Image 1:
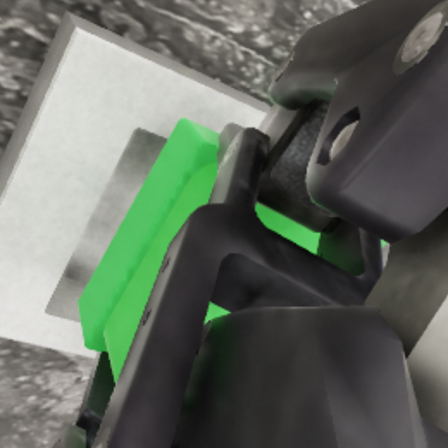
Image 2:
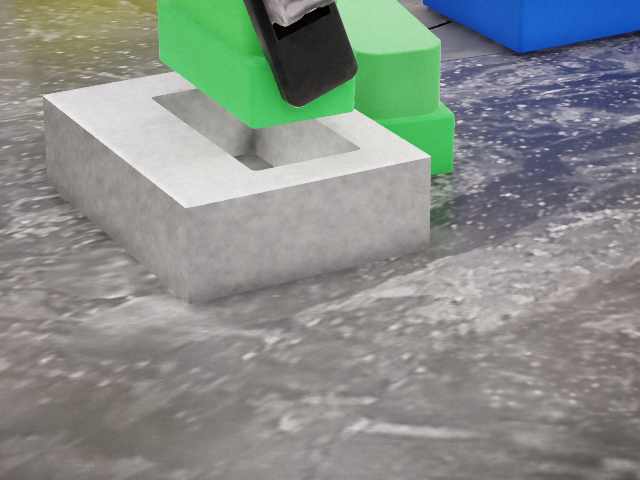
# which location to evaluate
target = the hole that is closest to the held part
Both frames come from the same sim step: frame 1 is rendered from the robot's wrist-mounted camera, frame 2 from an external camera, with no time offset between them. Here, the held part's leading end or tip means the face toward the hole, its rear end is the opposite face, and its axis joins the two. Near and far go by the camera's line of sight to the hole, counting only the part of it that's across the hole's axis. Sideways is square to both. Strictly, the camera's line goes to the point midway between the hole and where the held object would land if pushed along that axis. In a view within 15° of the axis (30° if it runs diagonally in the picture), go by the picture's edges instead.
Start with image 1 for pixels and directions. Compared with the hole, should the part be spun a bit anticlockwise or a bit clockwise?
anticlockwise
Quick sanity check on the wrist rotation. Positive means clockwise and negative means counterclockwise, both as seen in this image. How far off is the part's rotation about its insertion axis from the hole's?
1.6°
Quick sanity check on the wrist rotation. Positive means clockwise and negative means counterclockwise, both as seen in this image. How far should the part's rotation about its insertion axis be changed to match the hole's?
-1.6°
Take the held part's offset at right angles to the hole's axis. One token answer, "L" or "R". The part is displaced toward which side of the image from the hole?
R
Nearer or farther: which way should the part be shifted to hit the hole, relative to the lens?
Farther
